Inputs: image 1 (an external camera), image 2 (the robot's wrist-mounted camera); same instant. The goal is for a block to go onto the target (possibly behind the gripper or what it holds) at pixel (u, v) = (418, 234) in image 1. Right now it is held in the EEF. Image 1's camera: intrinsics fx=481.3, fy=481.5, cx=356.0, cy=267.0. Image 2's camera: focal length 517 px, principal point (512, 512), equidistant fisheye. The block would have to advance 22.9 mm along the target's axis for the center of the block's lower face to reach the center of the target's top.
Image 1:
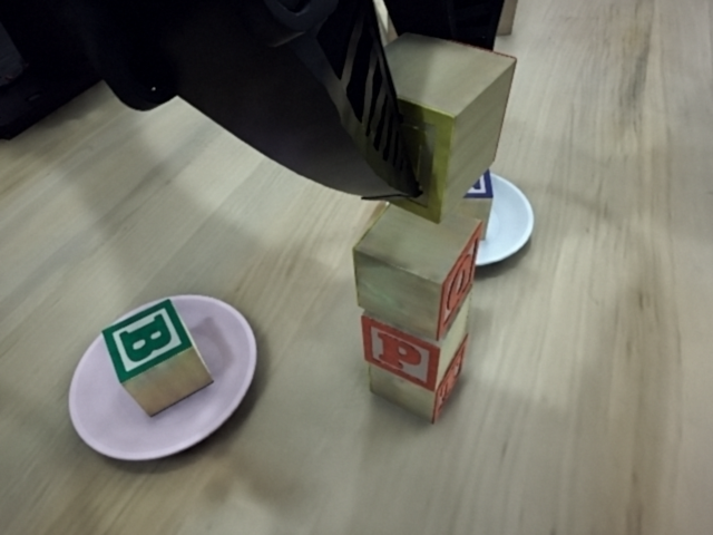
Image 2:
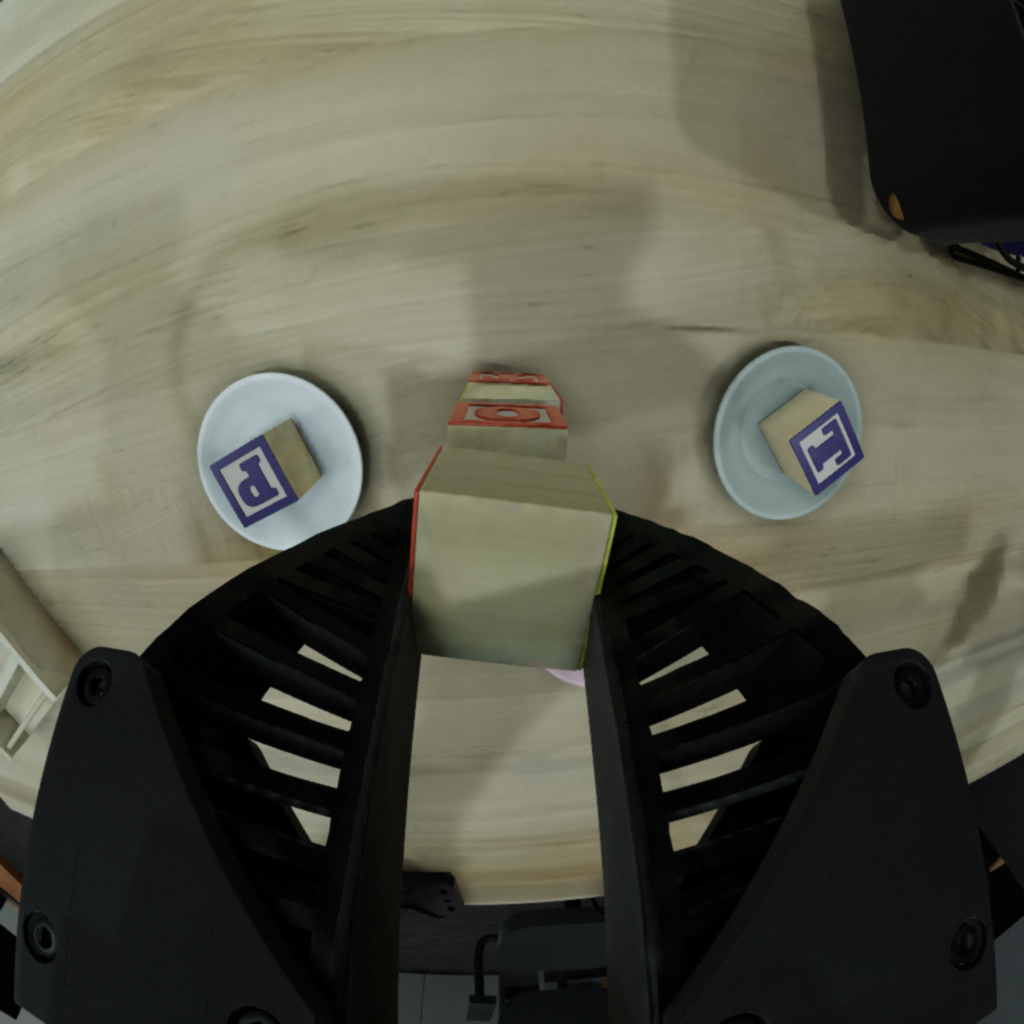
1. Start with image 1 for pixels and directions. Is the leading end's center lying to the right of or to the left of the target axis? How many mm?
0.5 mm left
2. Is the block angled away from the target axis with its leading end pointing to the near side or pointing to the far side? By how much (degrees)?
0°
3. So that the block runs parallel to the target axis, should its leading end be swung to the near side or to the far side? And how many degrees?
0°
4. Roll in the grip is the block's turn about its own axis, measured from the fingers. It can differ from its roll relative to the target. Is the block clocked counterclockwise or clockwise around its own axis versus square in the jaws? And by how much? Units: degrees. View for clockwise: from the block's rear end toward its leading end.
7° clockwise
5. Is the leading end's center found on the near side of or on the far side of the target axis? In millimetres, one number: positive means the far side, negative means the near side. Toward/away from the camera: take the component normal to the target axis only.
0.3
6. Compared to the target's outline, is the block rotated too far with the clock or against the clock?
with
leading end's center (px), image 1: (419, 172)
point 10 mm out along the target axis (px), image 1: (419, 209)
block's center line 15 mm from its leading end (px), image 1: (424, 122)
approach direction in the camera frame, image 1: [0.06, 0.66, 0.75]
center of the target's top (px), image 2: (505, 483)
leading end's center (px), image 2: (506, 522)
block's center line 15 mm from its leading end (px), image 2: (505, 552)
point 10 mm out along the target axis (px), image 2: (506, 497)
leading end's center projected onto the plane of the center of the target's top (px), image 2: (505, 485)
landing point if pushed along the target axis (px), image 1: (416, 233)
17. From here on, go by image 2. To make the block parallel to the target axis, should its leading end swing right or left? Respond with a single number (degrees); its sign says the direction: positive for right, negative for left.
-1
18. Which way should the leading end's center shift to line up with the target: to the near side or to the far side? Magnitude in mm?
0.6 mm to the near side
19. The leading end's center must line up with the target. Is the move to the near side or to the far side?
near side
